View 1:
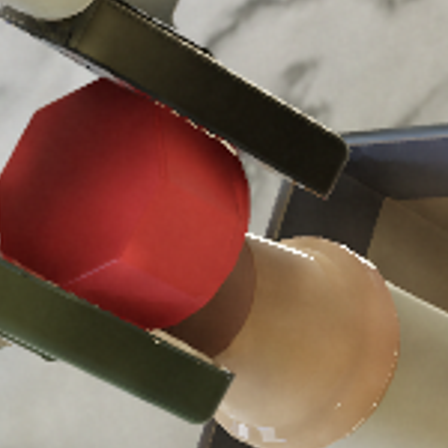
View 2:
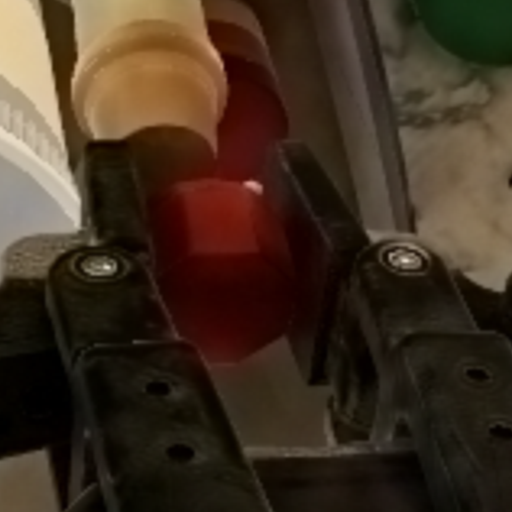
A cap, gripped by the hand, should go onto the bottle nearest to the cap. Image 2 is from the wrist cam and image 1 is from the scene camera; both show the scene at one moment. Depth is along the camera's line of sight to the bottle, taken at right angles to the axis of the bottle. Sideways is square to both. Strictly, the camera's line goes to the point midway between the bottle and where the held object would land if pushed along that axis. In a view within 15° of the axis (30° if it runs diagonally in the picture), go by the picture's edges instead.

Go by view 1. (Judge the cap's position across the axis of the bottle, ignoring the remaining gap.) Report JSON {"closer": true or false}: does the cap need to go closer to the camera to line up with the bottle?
{"closer": false}
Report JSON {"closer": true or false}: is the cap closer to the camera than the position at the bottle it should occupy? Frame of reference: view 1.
{"closer": true}
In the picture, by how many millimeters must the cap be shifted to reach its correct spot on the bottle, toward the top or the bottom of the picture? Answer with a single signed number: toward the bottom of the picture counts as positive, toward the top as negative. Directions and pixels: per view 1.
+5.0 mm
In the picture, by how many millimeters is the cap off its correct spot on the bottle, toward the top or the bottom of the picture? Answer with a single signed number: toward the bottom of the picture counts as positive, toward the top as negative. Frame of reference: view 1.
-5.0 mm
